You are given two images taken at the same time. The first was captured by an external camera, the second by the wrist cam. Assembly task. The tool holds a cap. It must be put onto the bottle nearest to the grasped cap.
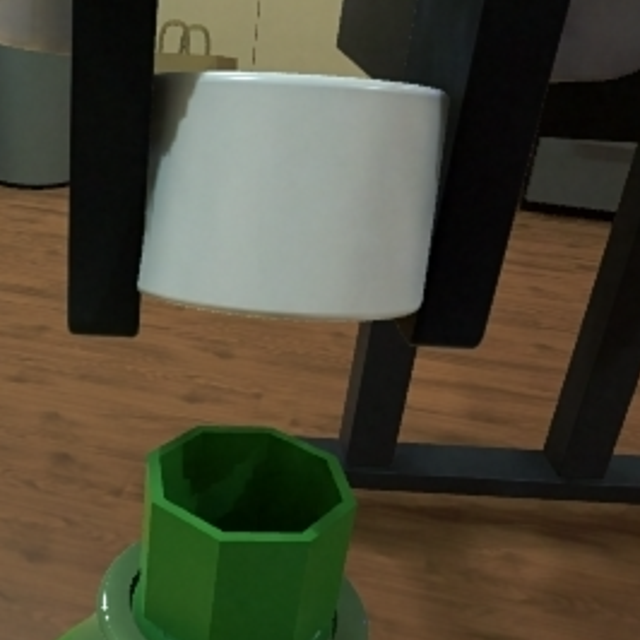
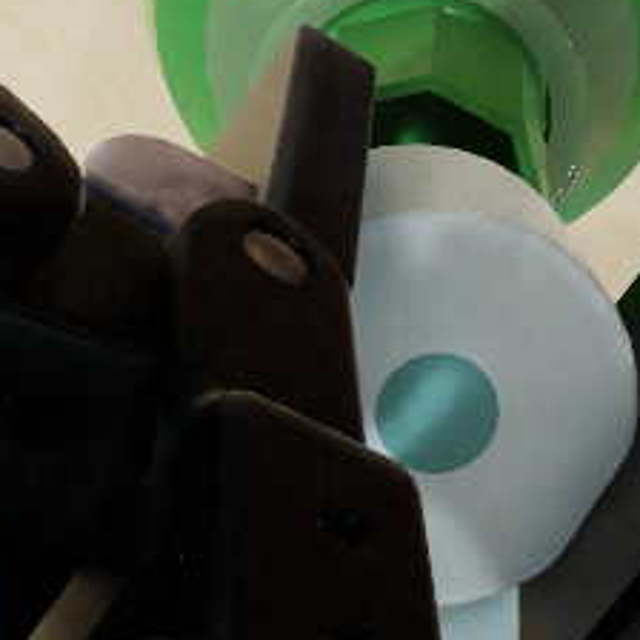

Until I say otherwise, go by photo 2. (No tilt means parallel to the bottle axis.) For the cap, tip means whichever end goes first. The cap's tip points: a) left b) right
a

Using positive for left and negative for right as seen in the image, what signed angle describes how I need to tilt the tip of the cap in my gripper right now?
-7°

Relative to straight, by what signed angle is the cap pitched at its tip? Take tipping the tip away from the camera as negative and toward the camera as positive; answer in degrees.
-11°
